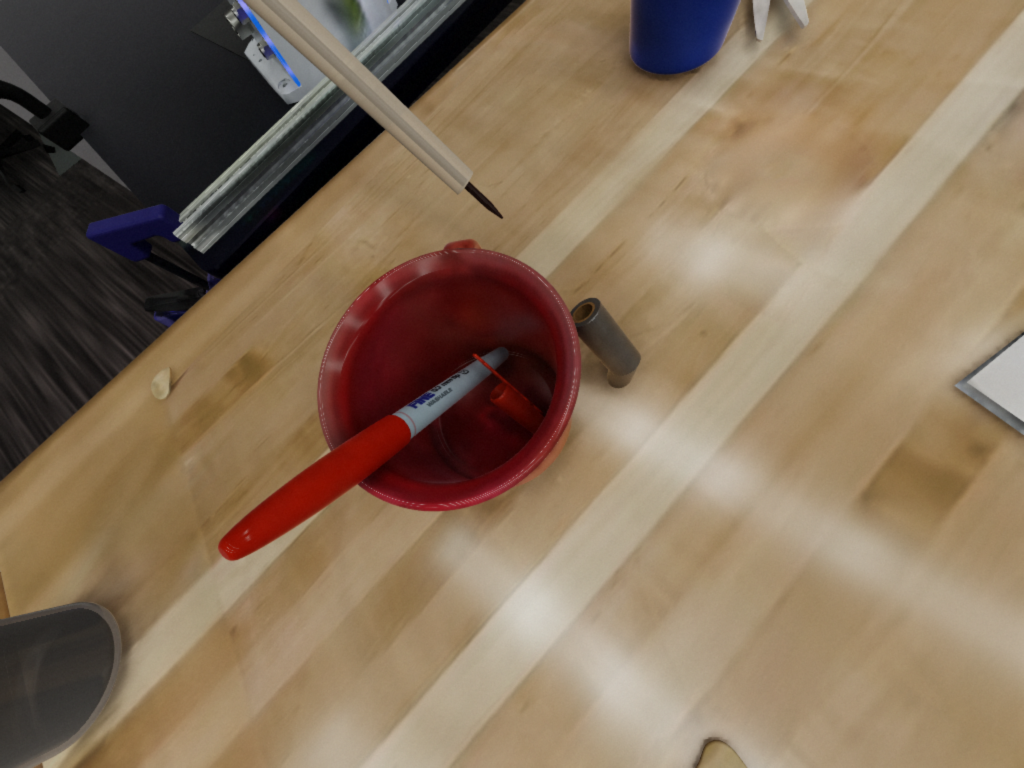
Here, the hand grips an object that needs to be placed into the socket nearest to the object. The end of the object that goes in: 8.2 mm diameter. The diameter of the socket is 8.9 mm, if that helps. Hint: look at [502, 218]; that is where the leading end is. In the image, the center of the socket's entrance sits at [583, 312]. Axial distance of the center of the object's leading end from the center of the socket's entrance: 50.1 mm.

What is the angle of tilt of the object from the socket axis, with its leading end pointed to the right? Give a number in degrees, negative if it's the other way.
+7
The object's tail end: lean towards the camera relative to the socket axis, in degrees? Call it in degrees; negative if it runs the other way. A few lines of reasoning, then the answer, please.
If it were straight, the object would be seen about 76° from end-on
It's seen about 75° from end-on
Its tail end leans 76 - 75 = 1° nearer to the camera, so its leading end points further from the camera
Final answer: +1
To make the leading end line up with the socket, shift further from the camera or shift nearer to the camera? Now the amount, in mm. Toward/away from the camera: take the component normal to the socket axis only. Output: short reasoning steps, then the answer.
Leading end at [502, 218], socket at [583, 312]
Gap along the axis ≈ 50.1 mm
Pushed straight in, it lands at [580, 311]
Its miss has a component of 2.4 px further from the camera
Scale that way ≈ 1.29 px/mm
Offset = 2.4 / 1.29 = 1.9 mm
Final answer: 1.9 mm nearer
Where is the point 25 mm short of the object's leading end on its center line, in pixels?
[441, 161]
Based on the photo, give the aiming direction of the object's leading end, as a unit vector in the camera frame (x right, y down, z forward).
[0.73, 0.43, 0.53]
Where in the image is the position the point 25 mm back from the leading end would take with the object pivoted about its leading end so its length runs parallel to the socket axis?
[447, 152]
